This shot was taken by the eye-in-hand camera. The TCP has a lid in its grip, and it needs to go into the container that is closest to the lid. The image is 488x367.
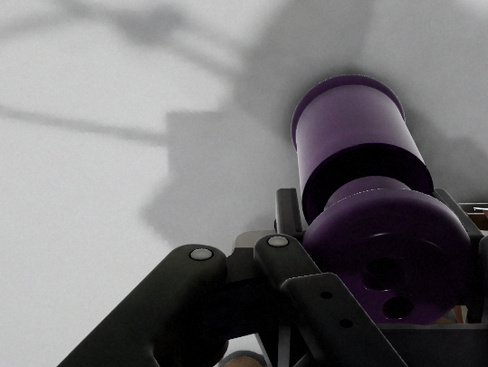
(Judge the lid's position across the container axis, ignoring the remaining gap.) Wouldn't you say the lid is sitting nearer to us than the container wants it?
Yes
